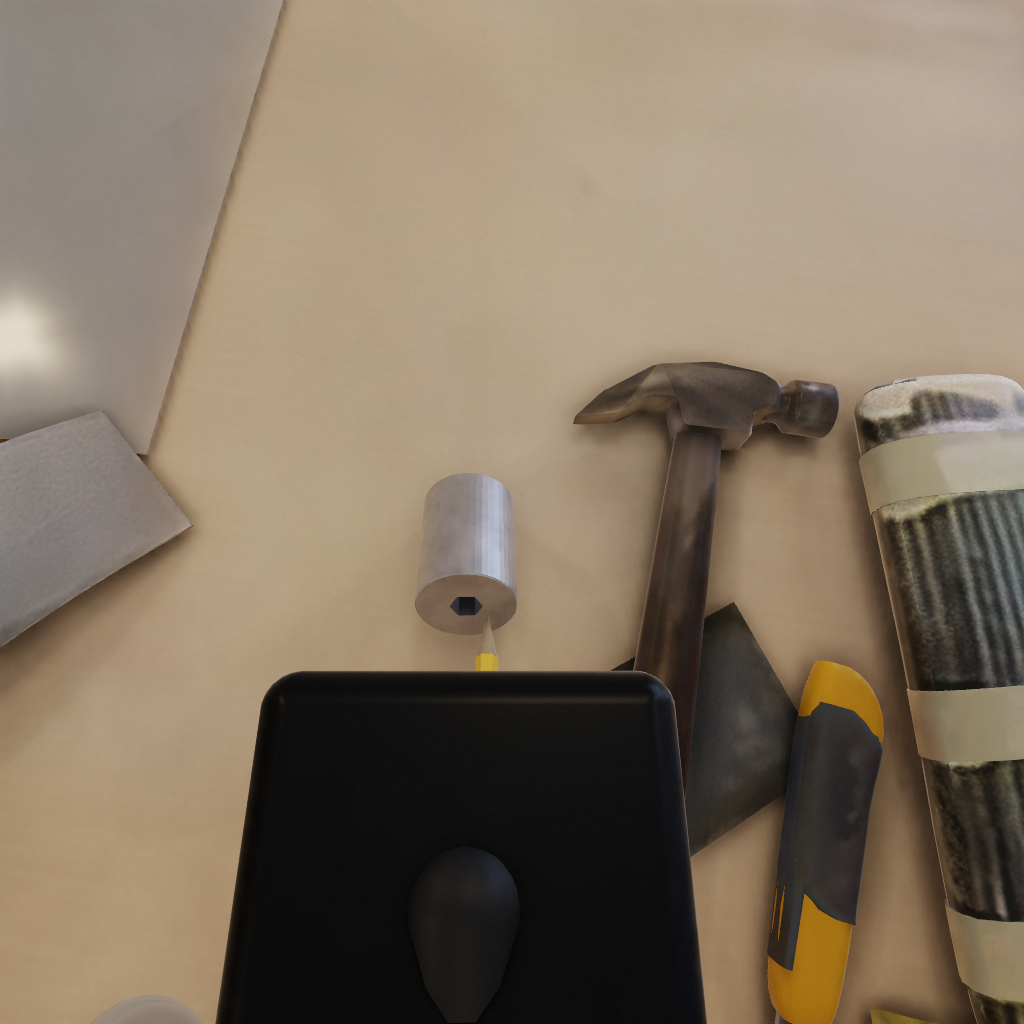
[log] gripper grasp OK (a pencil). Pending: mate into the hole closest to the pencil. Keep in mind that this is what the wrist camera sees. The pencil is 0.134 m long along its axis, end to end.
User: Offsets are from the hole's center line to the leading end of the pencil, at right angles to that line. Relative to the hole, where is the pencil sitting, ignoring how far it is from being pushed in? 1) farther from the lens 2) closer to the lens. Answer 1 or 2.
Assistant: 2
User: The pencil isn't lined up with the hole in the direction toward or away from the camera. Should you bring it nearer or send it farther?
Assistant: Farther
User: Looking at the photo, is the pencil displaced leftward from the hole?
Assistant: No
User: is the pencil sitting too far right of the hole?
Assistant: yes
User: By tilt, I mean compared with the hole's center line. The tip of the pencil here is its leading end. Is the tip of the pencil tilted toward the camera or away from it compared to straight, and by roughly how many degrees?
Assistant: Toward the camera, 5°
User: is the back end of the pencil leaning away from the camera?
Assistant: yes
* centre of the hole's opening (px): [466, 606]
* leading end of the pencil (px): [487, 617]
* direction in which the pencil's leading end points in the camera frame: [-0.01, -0.77, 0.64]
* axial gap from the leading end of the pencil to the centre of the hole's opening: 8 mm
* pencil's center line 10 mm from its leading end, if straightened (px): [487, 640]
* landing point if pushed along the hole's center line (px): [487, 599]
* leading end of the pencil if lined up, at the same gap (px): [465, 623]
